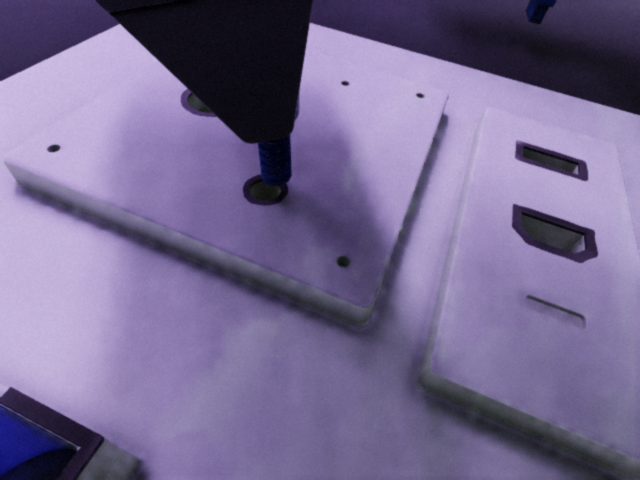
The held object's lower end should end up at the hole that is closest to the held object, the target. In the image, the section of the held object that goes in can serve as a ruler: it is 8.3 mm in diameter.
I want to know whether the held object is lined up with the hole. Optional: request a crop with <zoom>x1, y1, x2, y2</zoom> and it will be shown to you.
<zoom>230, 110, 330, 210</zoom>
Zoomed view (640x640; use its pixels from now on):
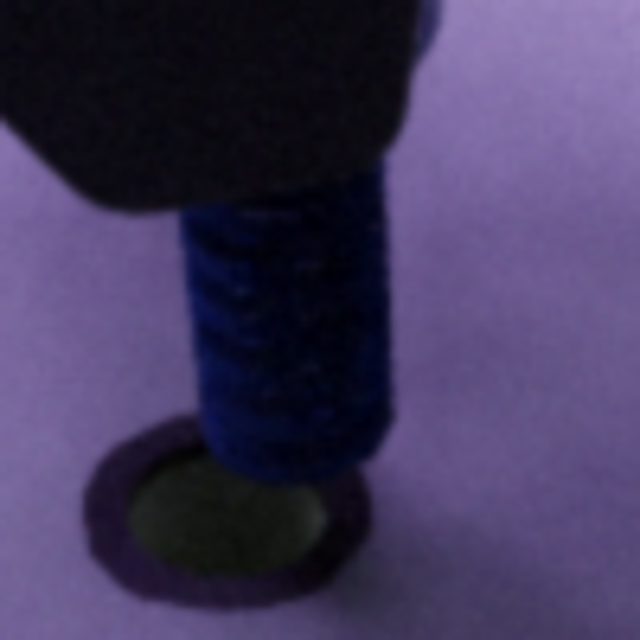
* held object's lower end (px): x=298, y=422
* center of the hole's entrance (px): x=227, y=507
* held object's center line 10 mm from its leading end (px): x=284, y=237
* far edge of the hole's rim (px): x=227, y=439
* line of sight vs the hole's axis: 46°
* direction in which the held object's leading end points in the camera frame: [-0.04, 0.60, 0.80]
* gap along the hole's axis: 4.3 mm
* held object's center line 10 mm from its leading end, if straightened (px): x=301, y=234
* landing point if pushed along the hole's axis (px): x=297, y=496
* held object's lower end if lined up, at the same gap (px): x=225, y=433
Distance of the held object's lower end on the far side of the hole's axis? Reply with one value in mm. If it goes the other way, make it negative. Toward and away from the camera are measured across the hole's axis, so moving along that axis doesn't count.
0.8
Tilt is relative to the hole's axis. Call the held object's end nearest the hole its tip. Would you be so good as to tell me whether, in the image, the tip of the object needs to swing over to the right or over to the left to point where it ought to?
It needs to swing 4° over to the left.
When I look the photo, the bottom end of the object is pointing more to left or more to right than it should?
right
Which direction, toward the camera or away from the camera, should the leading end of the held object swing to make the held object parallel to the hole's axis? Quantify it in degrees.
toward, 1°
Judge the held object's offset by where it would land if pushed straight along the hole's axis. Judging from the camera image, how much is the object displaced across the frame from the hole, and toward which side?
3.1 mm toward the right
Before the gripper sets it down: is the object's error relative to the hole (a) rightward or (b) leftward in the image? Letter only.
a
